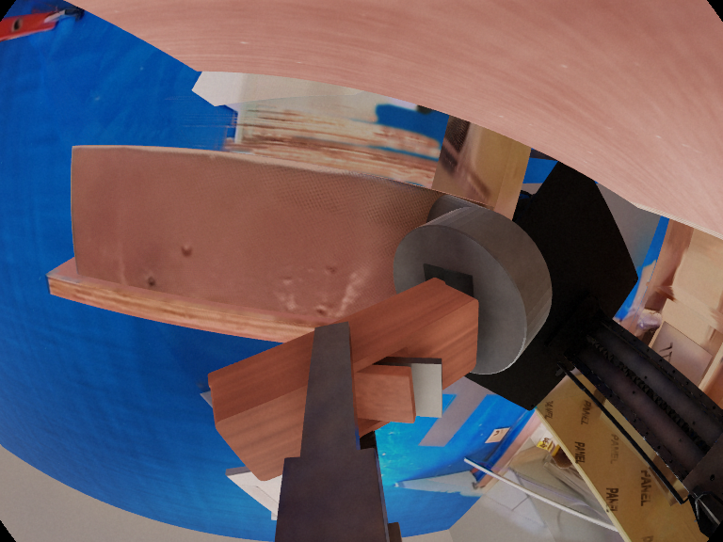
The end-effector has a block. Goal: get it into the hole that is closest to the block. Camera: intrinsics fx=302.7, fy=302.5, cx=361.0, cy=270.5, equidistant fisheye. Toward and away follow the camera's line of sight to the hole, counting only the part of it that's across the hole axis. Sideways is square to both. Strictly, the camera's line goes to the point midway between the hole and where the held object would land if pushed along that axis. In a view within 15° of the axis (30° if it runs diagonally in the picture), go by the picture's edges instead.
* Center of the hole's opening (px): (450, 306)

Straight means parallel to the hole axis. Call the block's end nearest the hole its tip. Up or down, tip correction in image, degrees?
Up 8.1°

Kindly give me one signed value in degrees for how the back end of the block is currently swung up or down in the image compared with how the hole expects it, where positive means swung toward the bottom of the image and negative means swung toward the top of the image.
-8.1°

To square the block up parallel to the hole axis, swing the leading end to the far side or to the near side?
Far side
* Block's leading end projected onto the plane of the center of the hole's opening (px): (462, 317)
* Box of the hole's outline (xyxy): [422, 262, 475, 349]
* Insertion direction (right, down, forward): [0.78, -0.41, 0.47]
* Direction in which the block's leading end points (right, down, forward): [0.87, -0.34, 0.36]
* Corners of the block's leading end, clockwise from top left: (435, 276), (478, 296), (475, 367), (438, 341)
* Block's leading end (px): (456, 322)
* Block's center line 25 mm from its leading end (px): (414, 346)
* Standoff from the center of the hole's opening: 0.49 cm

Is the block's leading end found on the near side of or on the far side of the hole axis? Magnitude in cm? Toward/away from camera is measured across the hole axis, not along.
0.21 cm to the near side

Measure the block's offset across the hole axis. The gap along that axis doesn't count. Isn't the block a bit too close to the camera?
Yes
